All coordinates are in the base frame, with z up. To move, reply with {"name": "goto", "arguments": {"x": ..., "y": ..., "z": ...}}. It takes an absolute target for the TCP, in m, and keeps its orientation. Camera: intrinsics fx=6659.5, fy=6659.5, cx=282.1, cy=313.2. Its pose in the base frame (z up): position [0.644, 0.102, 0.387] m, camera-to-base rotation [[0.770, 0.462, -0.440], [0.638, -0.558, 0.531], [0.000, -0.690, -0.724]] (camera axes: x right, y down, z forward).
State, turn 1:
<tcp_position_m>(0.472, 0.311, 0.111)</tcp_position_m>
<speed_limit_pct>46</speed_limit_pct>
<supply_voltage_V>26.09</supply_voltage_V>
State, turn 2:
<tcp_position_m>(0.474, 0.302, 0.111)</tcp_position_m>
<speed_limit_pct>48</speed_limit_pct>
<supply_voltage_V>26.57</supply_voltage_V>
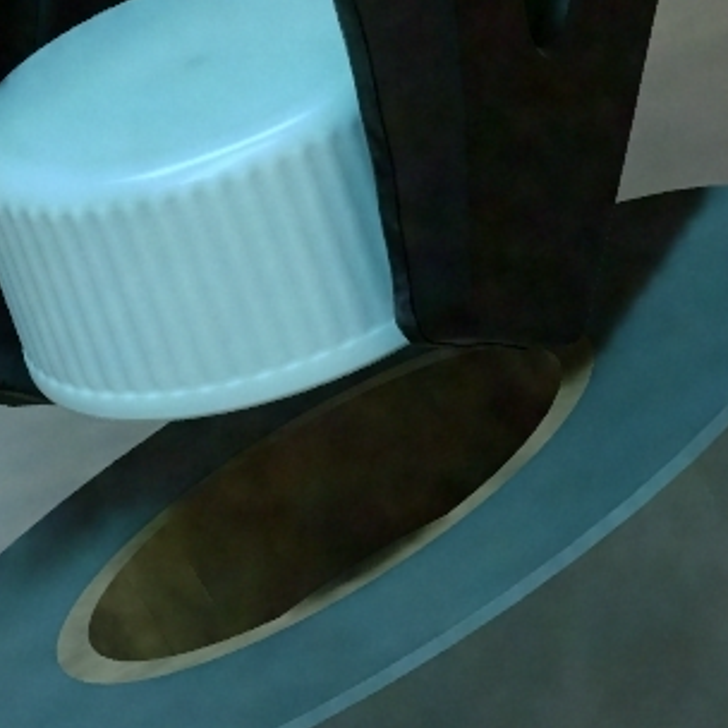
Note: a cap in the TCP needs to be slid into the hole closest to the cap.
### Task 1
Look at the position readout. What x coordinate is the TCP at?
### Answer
0.474
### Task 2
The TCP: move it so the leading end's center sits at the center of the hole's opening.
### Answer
{"name": "goto", "arguments": {"x": 0.483, "y": 0.296, "z": 0.104}}
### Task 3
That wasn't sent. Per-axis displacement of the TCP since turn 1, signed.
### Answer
(0.002, -0.009, 0.000)
